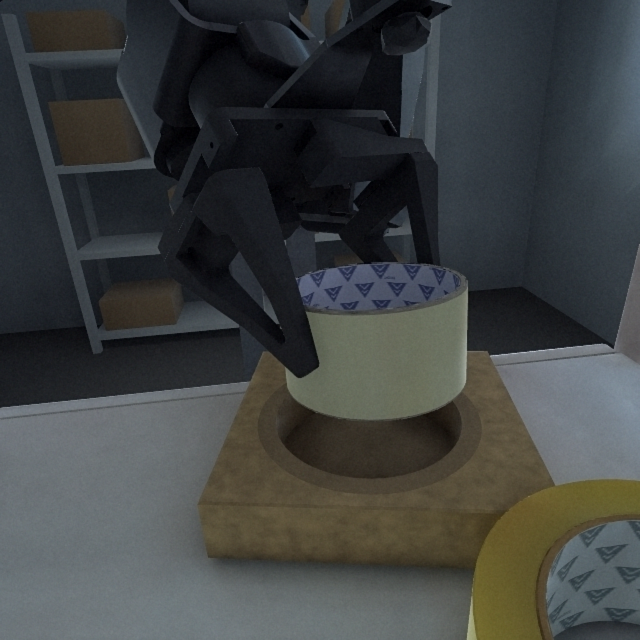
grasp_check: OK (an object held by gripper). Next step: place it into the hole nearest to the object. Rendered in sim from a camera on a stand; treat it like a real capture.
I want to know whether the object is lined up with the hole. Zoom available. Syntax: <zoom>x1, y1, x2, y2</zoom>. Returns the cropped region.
<zoom>170, 210, 550, 590</zoom>
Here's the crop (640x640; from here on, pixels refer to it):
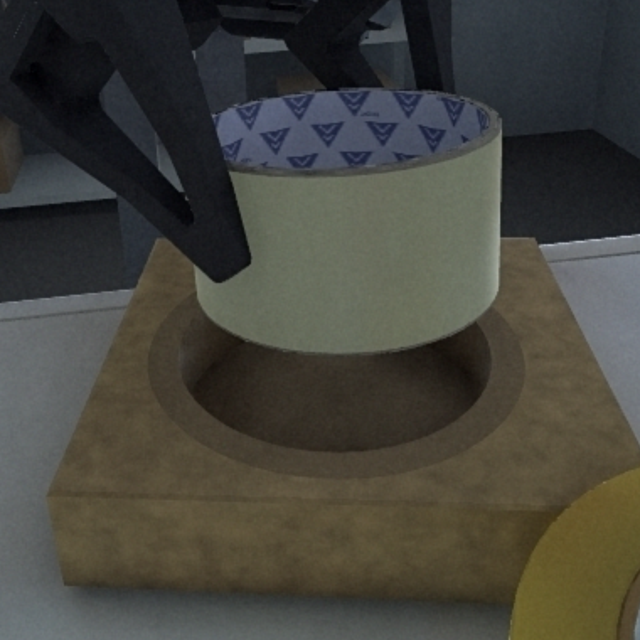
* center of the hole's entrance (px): (331,343)
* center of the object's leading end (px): (344,279)
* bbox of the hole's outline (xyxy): [179, 267, 491, 452]
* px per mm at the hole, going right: 3.6
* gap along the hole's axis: 17.5 mm
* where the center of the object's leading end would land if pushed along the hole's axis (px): (344,331)
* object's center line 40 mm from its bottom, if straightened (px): (343,145)
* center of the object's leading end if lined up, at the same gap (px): (331,290)

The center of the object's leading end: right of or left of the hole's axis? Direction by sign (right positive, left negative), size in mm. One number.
+3.7

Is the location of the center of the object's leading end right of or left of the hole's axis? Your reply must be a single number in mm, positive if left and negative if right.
-3.7

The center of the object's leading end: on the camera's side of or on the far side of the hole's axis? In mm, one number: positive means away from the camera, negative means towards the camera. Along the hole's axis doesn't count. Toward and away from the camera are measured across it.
+6.0

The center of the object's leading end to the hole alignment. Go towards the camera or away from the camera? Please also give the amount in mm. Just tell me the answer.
towards, 6.0 mm

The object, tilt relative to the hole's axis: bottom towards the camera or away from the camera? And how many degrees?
towards, 4 deg

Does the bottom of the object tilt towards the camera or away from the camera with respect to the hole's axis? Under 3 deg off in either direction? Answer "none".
towards
